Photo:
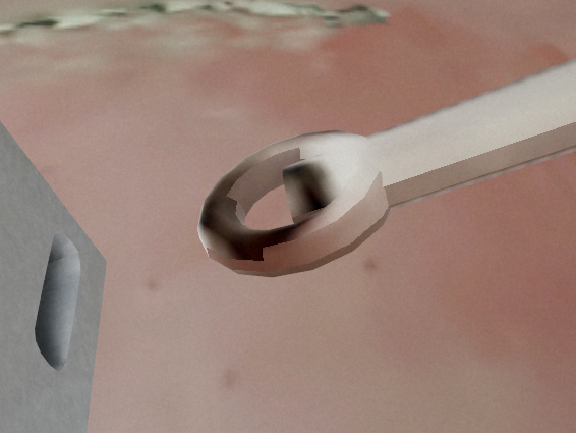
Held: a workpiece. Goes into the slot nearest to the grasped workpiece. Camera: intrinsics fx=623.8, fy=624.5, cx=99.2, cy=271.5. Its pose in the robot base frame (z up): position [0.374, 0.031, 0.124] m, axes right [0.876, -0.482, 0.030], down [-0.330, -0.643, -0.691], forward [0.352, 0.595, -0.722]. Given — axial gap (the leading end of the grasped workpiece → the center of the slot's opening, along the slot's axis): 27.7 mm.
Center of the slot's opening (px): [60, 295]
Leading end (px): [197, 233]
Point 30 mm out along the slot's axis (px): [218, 244]
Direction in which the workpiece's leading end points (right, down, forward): [-0.87, 0.29, 0.40]
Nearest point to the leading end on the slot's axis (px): [204, 248]
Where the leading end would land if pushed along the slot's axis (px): [53, 282]

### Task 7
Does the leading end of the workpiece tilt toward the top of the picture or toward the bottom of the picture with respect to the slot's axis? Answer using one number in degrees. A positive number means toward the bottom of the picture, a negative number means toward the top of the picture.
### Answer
0

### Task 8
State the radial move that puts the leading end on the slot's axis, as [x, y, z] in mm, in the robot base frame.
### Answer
[0.6, -1.6, -2.2]

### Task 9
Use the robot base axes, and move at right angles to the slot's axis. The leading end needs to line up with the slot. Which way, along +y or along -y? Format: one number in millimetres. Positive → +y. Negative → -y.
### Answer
-1.6

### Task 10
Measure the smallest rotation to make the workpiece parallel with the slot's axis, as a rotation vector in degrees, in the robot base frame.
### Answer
[0, 0, 0]

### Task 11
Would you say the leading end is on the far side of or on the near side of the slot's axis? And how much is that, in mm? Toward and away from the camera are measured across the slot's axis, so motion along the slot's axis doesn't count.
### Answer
Near side, 0.9 mm
